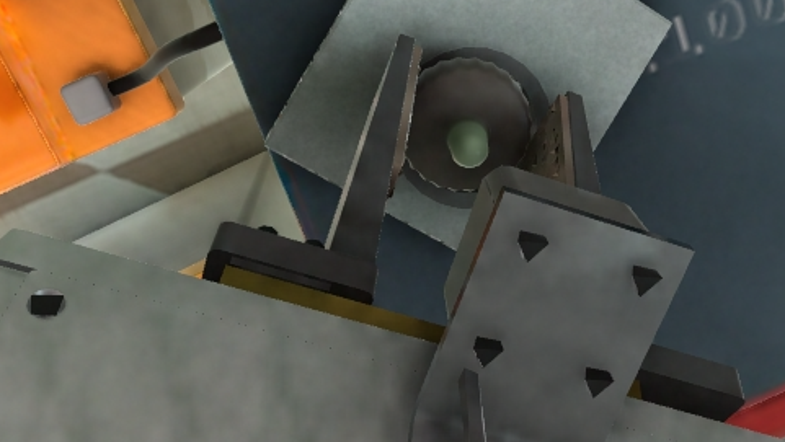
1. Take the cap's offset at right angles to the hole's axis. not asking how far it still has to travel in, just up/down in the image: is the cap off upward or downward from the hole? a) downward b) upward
b
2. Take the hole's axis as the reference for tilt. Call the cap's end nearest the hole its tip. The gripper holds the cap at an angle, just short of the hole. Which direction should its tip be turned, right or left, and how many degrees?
Left, 5.1 degrees
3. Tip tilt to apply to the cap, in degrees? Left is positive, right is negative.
+5.1°
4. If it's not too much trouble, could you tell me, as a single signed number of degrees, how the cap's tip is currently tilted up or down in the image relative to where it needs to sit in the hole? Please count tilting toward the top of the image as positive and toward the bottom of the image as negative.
+11.0°
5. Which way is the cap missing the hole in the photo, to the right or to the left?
It's missing it to the left.
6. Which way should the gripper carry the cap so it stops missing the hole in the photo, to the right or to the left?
It should carry it to the right.
